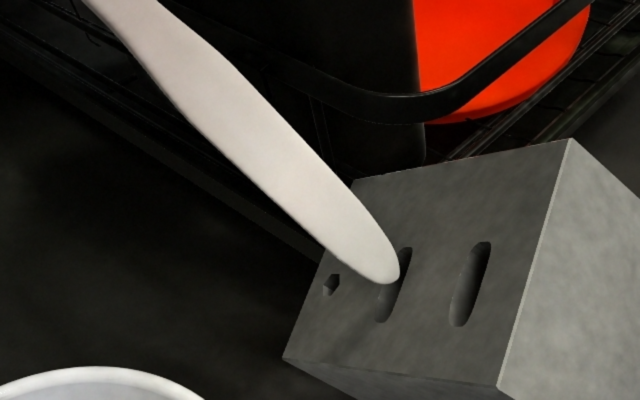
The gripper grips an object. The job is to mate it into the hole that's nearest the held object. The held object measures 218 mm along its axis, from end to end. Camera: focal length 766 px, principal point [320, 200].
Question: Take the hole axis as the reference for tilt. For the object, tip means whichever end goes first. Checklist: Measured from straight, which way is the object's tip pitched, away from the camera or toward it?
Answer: The tip is pitched 4° away from the camera.

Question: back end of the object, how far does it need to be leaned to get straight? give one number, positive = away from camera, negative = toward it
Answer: +4°

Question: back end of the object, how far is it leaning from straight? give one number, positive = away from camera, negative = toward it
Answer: -4°

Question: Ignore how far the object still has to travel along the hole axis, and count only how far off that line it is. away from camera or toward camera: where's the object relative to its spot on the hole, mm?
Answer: toward camera, 4 mm

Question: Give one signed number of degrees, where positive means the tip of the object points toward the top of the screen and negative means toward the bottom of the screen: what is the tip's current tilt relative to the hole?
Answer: -9

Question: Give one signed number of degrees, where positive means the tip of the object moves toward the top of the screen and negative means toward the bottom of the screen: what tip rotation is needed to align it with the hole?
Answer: 9

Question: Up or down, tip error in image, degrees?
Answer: Down 9°

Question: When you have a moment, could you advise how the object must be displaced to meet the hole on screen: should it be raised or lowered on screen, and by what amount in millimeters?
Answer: Lowered, 2 mm

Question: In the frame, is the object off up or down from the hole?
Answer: up
